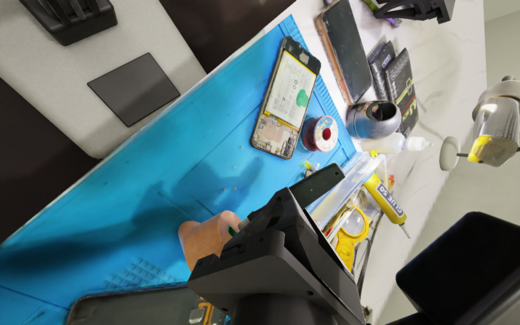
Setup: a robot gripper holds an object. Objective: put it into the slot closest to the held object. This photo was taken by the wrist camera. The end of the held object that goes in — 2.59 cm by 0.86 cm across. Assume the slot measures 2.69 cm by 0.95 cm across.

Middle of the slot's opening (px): x=236, y=236
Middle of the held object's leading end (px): x=241, y=233
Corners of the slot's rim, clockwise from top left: x=229, y=225, x=244, y=240, x=243, y=247, x=228, y=232
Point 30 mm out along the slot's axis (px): x=261, y=224
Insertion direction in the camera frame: [-0.85, 0.49, 0.21]
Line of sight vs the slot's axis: 62 degrees
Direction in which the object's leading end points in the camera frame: [-0.80, 0.57, 0.19]
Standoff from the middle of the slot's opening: 3.1 mm
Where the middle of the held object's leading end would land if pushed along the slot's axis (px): x=239, y=234
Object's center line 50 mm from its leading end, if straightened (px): x=282, y=213
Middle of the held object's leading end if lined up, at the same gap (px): x=239, y=235

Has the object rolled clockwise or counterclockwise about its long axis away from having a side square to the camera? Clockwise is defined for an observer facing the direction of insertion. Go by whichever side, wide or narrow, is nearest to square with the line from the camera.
Counterclockwise

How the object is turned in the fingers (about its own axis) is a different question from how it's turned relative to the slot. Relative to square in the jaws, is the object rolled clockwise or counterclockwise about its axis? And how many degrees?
Clockwise, 16 degrees

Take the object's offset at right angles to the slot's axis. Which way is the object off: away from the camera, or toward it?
away

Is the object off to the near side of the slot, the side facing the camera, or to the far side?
far

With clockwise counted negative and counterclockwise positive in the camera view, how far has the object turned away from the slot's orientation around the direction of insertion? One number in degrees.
-22°

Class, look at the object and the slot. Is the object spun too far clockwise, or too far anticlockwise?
clockwise

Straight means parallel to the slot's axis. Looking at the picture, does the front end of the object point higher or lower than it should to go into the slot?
lower

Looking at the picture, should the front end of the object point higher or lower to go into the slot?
higher
